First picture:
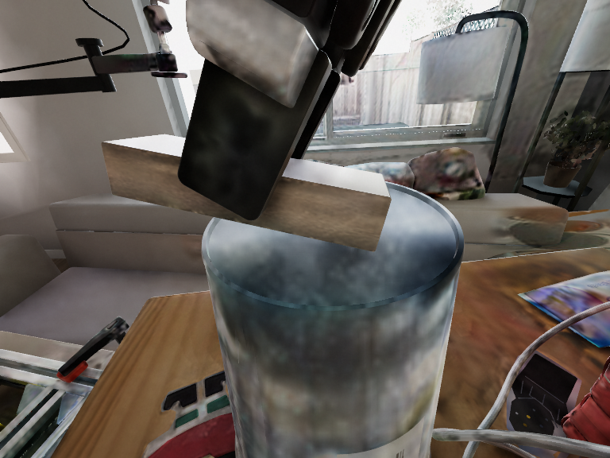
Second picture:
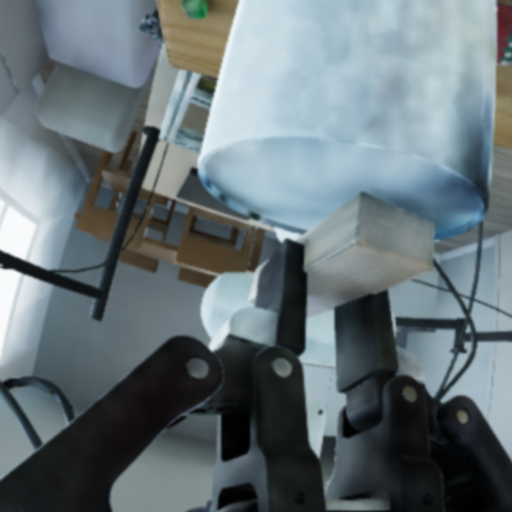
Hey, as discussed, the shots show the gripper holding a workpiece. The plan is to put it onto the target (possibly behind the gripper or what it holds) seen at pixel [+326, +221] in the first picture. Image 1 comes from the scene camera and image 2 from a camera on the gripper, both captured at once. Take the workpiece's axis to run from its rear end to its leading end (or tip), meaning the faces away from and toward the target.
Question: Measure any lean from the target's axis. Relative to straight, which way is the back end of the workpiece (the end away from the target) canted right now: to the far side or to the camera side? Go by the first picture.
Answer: Far side
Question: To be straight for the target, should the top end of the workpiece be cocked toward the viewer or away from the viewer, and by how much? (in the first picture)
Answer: Toward the viewer, 2.6°
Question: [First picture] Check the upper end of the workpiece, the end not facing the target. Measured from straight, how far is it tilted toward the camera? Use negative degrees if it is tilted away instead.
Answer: -2.6°
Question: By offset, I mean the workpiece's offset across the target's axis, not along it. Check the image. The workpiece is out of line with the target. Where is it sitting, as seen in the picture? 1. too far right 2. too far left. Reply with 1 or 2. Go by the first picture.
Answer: 2
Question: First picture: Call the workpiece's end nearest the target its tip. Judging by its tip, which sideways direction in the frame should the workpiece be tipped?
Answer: Right
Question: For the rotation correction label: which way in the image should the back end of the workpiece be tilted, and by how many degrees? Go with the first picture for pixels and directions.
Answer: Left, 12.1°
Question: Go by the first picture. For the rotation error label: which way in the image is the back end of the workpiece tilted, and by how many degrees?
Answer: Right, 12.1°
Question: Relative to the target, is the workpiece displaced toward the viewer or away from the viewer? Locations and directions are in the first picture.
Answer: Toward the viewer
